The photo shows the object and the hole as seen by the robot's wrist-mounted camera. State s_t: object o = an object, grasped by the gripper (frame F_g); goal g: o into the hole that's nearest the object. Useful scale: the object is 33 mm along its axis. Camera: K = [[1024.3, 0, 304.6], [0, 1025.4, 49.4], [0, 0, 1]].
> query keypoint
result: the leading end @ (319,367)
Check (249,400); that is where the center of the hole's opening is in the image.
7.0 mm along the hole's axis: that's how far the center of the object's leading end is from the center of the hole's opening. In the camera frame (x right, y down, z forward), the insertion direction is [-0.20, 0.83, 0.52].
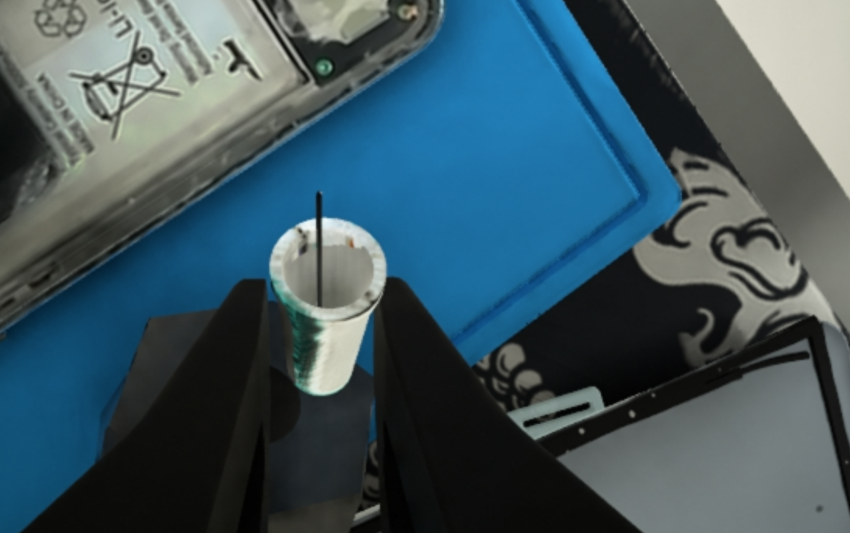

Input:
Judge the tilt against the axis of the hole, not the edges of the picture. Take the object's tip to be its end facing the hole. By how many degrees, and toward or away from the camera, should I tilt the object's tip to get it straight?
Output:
17 degrees, toward the camera.

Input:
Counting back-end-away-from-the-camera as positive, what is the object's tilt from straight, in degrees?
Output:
-17 degrees

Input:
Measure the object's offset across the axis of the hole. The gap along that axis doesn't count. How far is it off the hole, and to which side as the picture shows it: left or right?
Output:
6.8 mm to the right

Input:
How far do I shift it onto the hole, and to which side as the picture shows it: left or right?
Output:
6.8 mm to the left

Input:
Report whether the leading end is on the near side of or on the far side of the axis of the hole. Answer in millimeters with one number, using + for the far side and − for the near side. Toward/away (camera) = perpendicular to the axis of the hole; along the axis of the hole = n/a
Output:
+1.6

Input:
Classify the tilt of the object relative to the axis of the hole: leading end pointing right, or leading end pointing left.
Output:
Right

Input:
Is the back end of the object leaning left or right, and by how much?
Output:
Left, 7°
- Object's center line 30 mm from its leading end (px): (330,218)
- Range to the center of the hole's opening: 12.8 cm
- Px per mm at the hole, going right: 8.5
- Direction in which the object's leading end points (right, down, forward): [-0.02, 0.69, 0.72]
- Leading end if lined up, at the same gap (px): (259,359)
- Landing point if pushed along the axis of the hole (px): (307,406)
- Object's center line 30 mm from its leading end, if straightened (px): (382,165)
